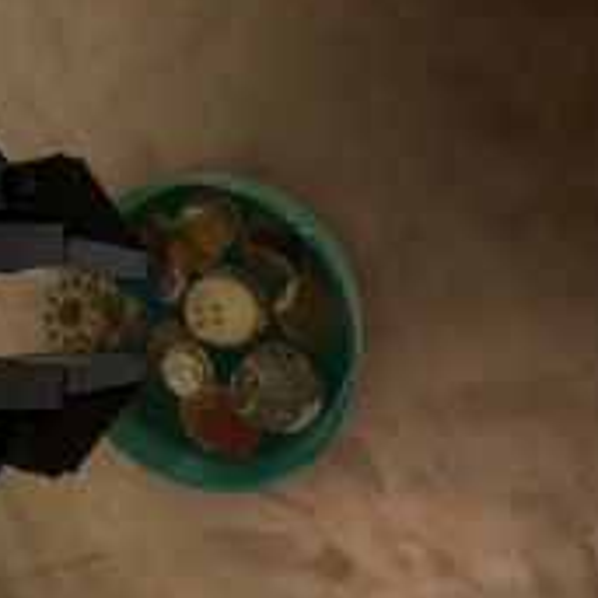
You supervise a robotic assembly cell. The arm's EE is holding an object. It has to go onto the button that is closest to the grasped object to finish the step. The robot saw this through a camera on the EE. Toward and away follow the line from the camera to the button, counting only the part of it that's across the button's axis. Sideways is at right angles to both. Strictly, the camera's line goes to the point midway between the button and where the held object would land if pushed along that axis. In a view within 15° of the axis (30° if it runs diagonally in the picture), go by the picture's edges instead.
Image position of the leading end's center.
(94, 315)

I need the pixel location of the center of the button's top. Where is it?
(120, 319)

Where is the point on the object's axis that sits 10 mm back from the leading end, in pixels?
(74, 315)

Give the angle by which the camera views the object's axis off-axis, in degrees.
31.7°

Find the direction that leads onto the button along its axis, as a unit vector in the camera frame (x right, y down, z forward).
[0.05, -0.32, 0.95]

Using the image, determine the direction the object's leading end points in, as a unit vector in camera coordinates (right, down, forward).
[0.05, -0.05, 1.00]

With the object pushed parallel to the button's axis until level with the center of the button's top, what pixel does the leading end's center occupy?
(118, 302)

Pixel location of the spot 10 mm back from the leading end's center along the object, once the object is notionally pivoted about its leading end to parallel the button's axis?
(75, 326)

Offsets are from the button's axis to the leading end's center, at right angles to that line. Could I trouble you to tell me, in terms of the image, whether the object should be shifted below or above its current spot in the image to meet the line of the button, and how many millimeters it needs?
Below, 4.4 mm

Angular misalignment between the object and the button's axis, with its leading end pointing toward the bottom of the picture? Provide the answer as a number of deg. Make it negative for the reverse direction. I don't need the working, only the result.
+14.3

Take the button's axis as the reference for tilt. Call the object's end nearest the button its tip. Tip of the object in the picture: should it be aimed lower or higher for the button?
higher

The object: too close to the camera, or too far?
Too close
